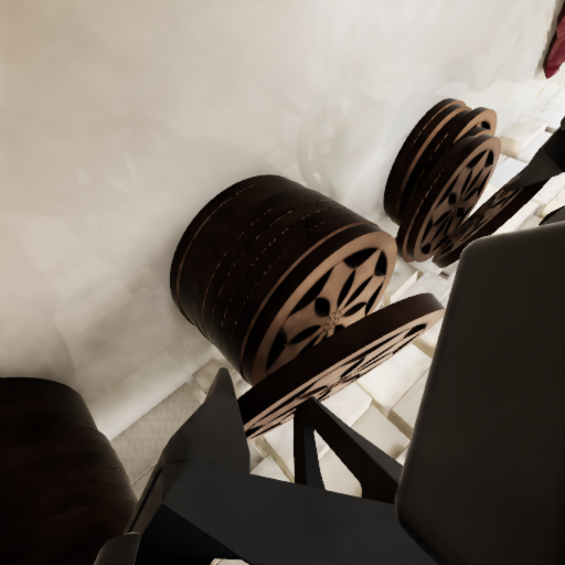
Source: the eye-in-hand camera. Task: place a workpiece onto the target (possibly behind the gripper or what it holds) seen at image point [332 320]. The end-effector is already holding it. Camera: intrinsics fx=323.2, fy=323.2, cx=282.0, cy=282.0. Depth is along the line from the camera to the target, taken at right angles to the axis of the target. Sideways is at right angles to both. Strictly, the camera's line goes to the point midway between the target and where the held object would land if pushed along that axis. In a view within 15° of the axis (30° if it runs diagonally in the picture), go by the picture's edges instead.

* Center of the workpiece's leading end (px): (325, 368)
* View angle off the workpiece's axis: 82°
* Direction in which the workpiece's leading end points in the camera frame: [-0.48, -0.77, 0.41]
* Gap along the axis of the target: 27 mm
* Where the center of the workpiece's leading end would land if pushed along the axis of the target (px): (292, 337)
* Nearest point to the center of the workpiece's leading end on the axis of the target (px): (363, 347)
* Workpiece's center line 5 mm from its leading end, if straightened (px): (332, 375)

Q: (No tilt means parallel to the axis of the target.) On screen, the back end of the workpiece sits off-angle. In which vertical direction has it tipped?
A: Down

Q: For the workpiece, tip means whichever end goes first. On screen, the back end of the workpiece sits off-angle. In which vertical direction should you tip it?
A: Up

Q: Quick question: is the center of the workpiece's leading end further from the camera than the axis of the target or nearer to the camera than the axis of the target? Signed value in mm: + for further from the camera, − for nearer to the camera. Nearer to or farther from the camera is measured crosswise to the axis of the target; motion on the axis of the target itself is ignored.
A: -32

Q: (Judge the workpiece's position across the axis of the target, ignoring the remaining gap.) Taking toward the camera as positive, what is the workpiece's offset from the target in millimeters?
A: 32 mm
